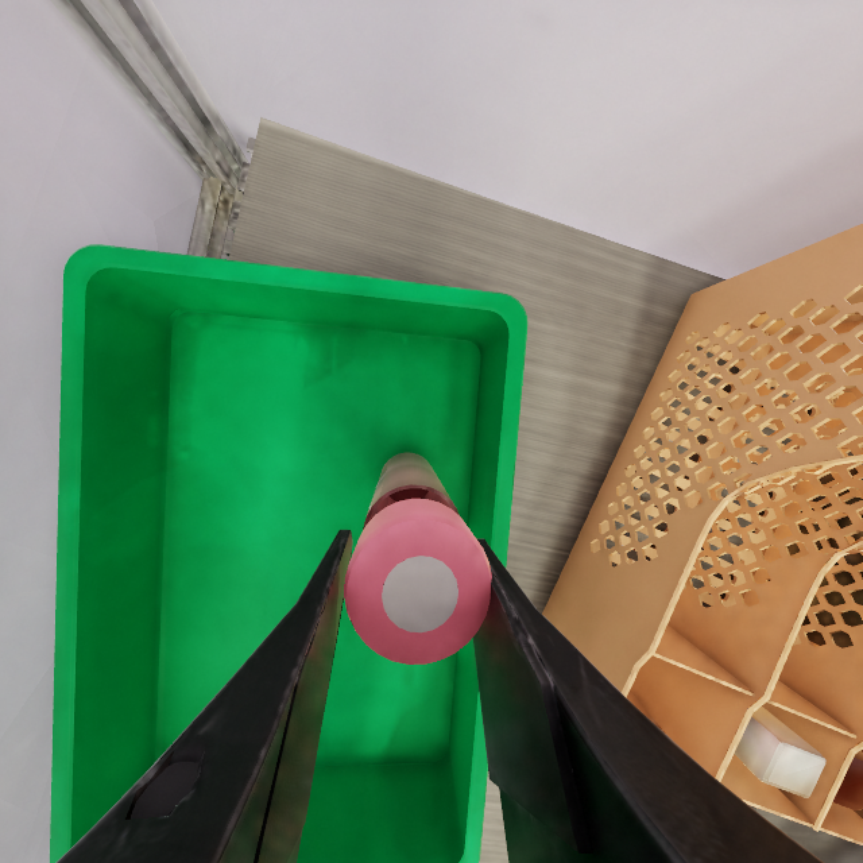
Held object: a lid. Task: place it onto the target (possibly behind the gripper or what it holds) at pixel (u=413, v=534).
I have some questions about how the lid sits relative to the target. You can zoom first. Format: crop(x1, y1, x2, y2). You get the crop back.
crop(310, 450, 510, 650)
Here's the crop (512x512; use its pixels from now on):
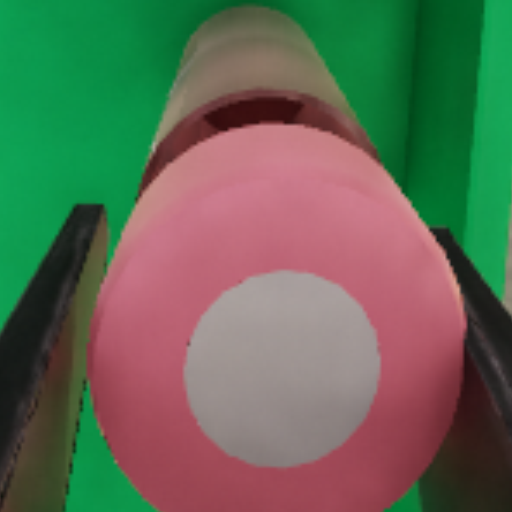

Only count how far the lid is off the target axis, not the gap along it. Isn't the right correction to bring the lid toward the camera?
Yes

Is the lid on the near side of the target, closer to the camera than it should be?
No

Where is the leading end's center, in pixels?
(272, 278)

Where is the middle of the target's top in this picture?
(265, 214)

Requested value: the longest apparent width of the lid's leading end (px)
317

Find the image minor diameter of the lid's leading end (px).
303

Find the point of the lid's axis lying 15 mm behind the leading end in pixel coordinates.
(278, 327)

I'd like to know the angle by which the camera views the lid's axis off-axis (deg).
22

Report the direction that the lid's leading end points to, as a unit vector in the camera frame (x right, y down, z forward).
[-0.10, 0.01, 1.00]

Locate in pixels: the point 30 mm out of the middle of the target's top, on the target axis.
(275, 306)

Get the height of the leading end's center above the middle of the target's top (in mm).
15.2

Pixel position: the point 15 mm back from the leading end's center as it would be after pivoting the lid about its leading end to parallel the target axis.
(278, 334)

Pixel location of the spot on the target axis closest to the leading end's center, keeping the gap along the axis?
(269, 255)

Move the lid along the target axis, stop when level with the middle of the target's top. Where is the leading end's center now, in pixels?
(267, 235)
